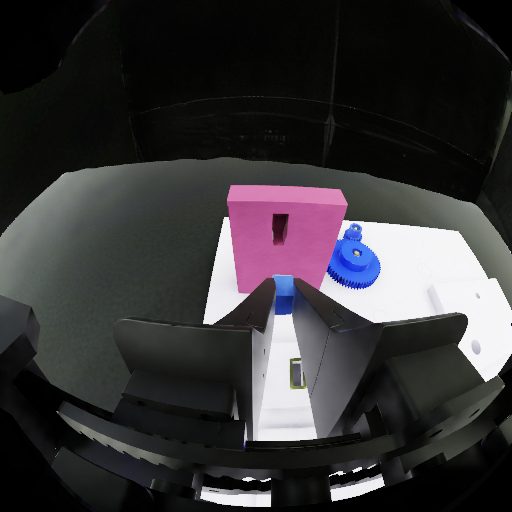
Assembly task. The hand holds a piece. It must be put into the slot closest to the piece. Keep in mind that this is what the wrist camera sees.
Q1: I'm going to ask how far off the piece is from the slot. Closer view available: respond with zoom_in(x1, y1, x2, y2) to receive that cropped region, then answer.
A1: zoom_in(200, 180, 370, 350)
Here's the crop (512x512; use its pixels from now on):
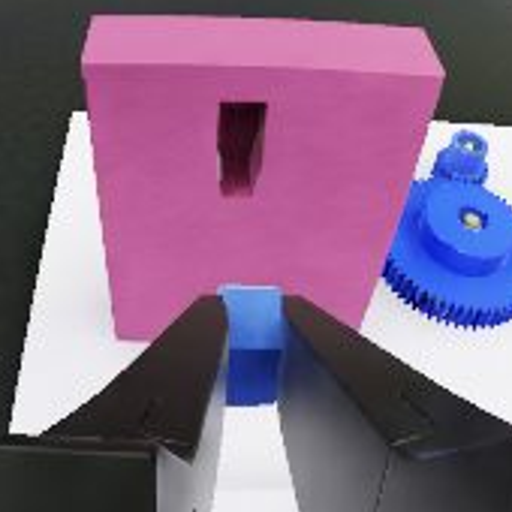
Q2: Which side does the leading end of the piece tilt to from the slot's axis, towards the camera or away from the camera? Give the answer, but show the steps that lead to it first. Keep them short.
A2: If it were straight, the piece would be seen about 52° from end-on
It's seen about 68° from end-on
Its rear end leans 68 - 52 = 16° away from the camera, so its leading end points towards the camera
So: towards
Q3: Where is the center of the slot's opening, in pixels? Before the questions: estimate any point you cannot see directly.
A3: x=240, y=152
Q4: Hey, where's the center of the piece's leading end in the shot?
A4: x=245, y=283
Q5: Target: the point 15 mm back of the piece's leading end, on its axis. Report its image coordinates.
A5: x=247, y=365
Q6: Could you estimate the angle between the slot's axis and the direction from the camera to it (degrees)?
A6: 41
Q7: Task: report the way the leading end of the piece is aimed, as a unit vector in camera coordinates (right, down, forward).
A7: [0.02, -0.90, 0.44]
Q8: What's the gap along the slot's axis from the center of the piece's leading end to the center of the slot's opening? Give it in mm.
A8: 35.1 mm
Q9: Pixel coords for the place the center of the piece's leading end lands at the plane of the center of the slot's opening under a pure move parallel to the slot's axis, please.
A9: x=239, y=152
